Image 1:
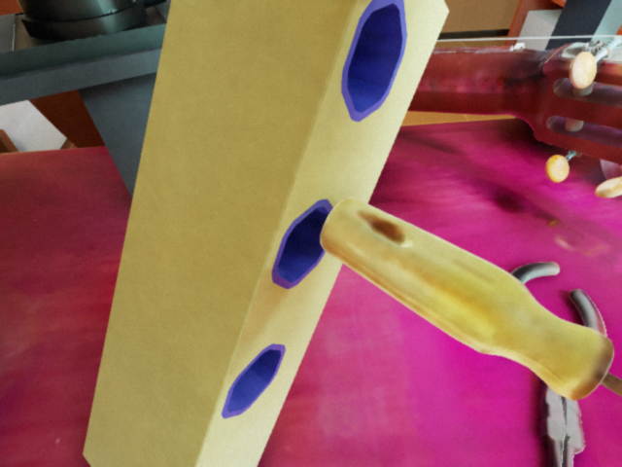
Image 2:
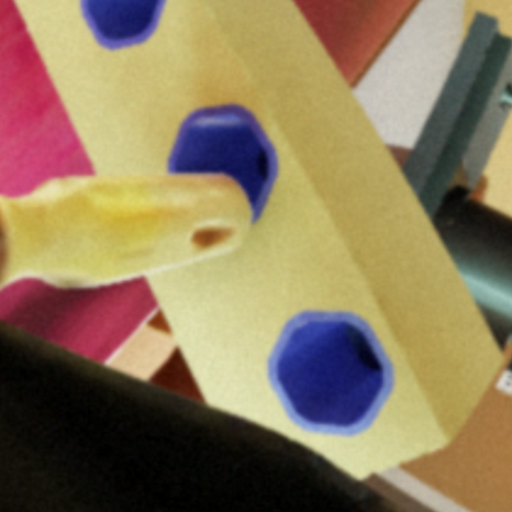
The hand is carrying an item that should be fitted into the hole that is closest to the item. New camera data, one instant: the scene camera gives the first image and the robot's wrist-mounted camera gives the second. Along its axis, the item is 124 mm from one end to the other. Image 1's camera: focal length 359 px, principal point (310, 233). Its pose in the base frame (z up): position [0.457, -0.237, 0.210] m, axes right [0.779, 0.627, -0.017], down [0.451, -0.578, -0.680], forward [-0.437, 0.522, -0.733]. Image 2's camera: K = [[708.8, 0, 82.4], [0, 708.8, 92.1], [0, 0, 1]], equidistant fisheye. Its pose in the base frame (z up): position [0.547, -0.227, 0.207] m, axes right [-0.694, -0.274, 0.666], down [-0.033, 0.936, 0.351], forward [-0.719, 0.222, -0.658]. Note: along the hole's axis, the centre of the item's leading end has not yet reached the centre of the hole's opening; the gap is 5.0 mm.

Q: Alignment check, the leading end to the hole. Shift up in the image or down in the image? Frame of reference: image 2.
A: up

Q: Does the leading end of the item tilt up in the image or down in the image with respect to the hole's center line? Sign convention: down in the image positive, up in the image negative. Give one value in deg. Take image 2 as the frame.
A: 1

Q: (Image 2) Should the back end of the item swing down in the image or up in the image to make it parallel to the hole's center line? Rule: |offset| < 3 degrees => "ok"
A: ok

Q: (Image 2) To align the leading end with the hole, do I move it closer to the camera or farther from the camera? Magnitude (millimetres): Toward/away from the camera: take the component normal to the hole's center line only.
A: 2 mm farther

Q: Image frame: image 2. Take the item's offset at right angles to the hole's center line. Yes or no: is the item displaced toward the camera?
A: Yes

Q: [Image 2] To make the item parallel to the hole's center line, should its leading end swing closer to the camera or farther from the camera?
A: farther

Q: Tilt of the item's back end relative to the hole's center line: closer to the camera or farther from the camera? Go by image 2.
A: farther
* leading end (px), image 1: (336, 222)
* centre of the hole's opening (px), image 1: (306, 245)
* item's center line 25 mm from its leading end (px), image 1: (414, 268)
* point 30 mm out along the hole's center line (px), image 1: (396, 299)
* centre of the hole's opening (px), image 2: (220, 167)
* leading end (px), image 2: (221, 212)
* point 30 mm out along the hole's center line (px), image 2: (135, 175)
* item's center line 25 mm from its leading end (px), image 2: (146, 222)
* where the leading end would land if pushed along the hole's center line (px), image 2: (233, 210)
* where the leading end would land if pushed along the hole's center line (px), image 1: (322, 214)
